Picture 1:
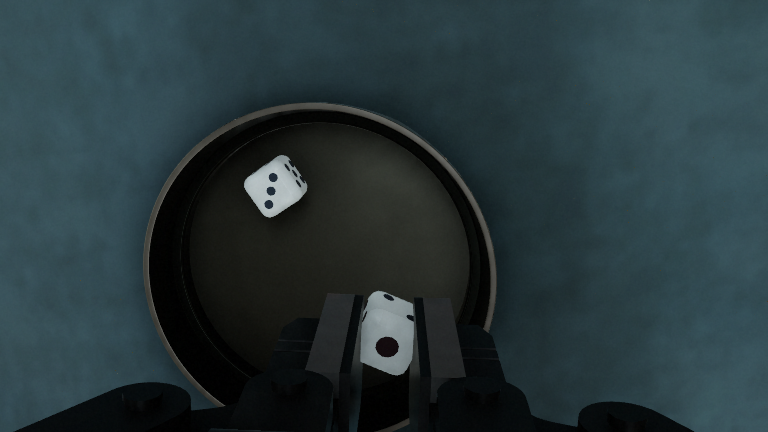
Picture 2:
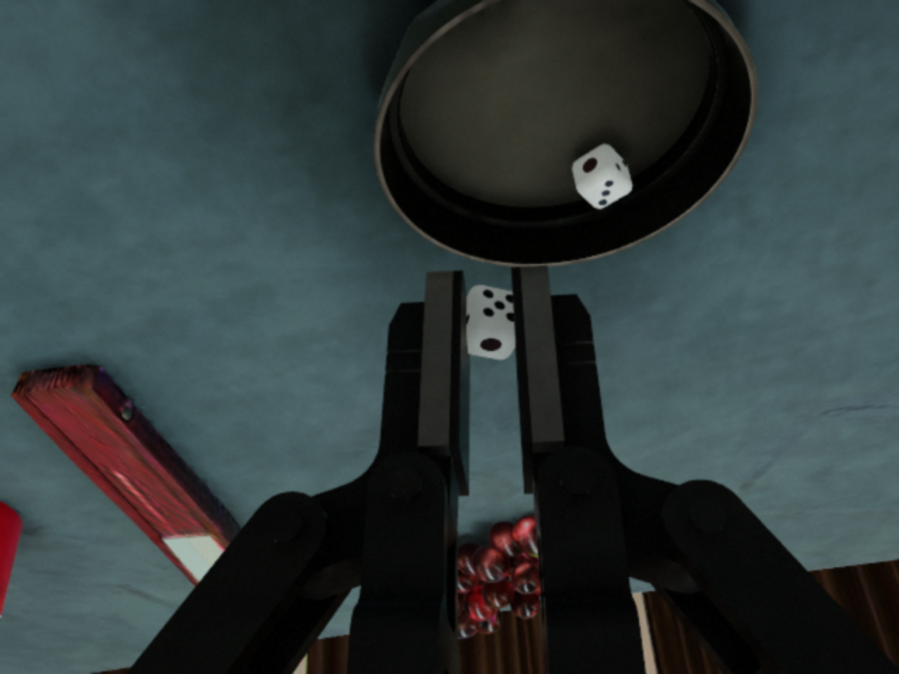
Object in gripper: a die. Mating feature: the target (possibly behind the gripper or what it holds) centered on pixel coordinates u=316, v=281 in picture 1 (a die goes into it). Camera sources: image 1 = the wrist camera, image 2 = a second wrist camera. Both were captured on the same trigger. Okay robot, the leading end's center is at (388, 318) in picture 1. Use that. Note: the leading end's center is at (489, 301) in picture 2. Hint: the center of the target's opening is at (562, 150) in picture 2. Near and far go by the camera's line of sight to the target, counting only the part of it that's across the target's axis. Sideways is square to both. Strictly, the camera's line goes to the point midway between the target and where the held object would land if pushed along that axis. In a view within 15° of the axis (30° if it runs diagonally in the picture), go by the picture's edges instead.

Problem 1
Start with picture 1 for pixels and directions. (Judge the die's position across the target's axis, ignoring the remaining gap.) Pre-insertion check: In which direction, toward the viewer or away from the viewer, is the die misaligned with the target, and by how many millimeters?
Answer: Toward the viewer, 11.5 mm

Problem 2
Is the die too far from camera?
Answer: No

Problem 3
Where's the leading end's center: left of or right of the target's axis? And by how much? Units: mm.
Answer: Right, 16.7 mm

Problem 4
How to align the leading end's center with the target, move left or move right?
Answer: Left

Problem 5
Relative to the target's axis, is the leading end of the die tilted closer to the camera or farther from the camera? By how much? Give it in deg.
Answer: Closer, 4°

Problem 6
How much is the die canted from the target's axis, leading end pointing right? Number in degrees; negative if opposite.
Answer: -6

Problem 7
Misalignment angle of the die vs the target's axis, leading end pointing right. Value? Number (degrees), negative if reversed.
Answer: -6
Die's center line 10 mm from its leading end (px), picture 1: (387, 344)
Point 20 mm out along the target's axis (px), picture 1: (300, 312)
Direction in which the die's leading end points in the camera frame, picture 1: [0.02, -0.34, 0.94]
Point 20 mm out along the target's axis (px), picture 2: (576, 218)
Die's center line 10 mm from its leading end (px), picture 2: (490, 340)
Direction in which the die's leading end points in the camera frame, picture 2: [0.02, -0.79, 0.62]
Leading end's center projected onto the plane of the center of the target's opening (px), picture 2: (475, 178)
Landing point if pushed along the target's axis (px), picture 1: (401, 264)

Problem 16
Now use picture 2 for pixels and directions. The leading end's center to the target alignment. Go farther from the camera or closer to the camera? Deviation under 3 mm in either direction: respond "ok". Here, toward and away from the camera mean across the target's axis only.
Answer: Closer

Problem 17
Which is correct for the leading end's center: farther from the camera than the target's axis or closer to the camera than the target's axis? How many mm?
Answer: Farther, 3.6 mm

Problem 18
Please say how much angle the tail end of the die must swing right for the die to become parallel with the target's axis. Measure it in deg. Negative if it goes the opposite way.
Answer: 4

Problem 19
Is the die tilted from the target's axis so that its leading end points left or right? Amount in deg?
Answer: Right, 4°
